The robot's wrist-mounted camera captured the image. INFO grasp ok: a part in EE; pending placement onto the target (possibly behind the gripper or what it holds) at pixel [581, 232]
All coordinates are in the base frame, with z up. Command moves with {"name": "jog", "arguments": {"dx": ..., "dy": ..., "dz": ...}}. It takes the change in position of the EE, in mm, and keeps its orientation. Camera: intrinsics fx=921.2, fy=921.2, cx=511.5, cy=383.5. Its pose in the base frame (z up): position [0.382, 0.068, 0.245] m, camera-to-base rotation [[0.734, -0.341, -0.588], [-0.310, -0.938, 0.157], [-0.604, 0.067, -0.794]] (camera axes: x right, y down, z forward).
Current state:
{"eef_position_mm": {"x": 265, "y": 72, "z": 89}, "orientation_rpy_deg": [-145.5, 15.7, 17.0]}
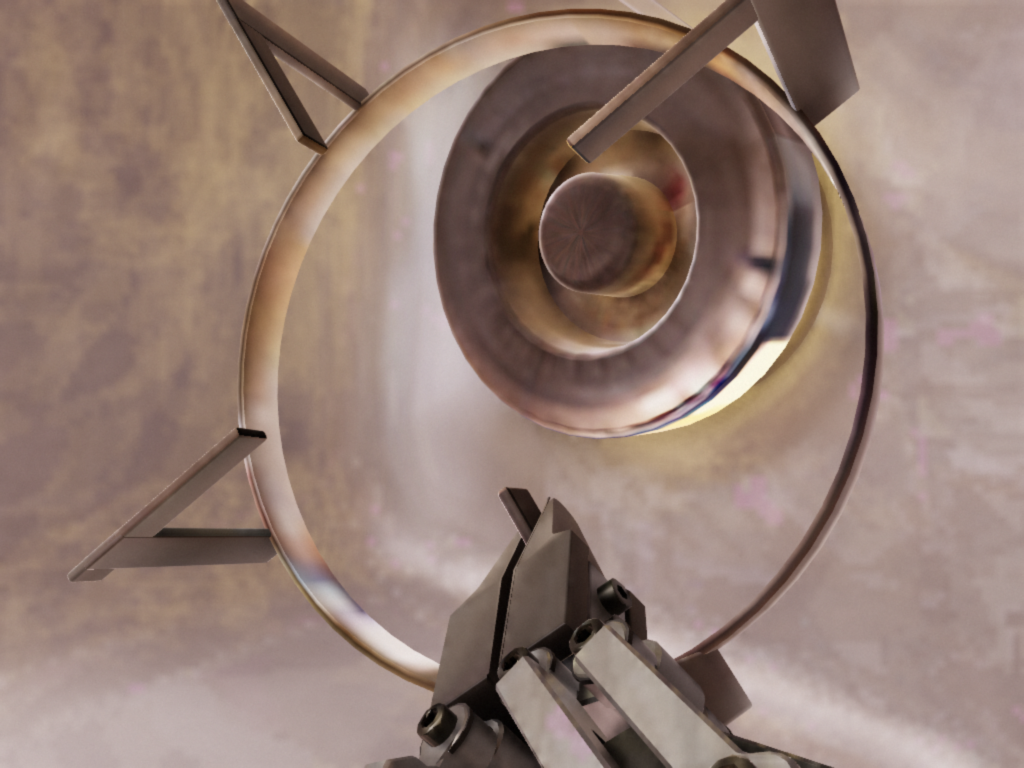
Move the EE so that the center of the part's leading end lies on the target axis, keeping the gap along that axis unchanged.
{"name": "jog", "arguments": {"dx": -6, "dy": 44, "dz": 0}}
